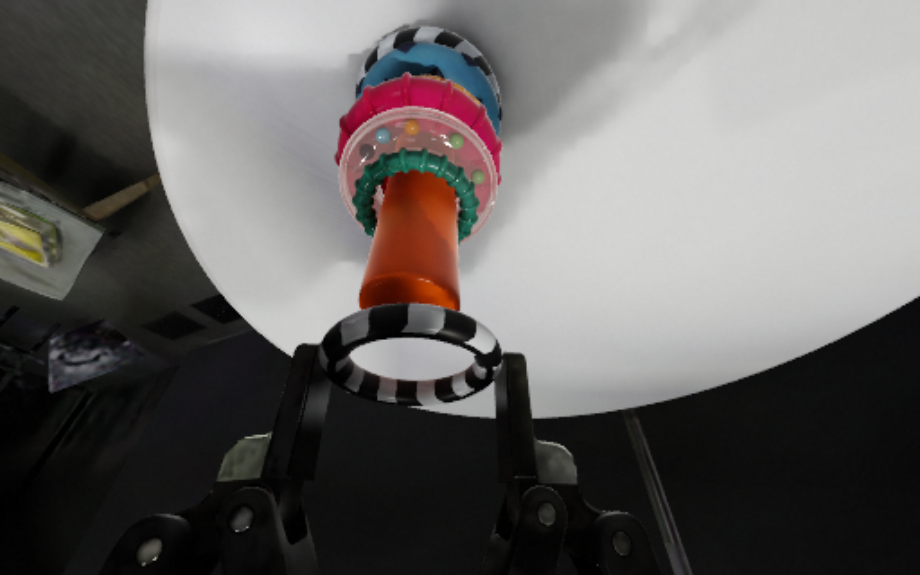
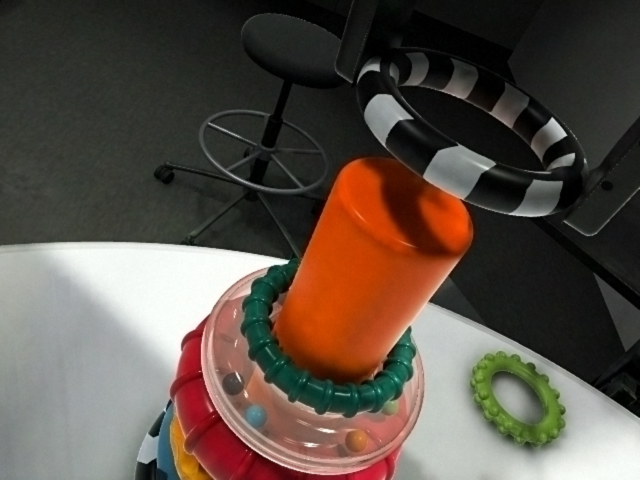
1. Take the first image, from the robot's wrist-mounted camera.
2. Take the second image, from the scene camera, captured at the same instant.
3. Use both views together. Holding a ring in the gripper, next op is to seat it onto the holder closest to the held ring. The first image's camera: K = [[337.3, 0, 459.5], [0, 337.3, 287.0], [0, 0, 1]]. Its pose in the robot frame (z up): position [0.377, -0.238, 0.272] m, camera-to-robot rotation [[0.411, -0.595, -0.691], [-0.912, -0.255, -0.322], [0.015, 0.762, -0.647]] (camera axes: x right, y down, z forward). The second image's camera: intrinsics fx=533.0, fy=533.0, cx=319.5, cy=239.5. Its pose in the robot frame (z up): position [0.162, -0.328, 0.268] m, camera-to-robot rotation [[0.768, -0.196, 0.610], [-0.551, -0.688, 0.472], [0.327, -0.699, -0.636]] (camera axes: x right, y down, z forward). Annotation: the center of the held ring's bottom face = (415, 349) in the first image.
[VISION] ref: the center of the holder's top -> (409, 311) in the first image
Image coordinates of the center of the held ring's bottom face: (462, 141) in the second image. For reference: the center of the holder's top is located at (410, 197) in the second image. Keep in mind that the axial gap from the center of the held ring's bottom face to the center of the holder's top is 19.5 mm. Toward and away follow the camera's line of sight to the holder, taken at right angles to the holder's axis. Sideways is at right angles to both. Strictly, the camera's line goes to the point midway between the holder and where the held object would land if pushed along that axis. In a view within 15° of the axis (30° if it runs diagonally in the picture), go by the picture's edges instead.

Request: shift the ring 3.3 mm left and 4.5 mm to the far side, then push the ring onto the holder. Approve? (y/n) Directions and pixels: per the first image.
Yes. It's already straight, so go ahead.

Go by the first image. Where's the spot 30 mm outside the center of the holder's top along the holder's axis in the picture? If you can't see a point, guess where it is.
(402, 382)

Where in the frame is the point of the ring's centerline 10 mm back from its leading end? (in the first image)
(413, 376)

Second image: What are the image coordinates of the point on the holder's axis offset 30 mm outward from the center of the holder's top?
(465, 102)

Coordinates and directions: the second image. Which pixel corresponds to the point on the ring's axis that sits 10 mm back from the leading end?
(483, 107)

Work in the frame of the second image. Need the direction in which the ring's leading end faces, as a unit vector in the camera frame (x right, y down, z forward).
[-0.33, 0.69, 0.64]

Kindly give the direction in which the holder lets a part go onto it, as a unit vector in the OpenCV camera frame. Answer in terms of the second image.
[-0.33, 0.70, 0.64]

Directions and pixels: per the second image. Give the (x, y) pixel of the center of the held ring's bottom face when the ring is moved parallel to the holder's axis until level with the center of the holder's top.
(427, 199)

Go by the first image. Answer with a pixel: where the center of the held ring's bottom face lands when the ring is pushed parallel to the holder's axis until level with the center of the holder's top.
(418, 305)
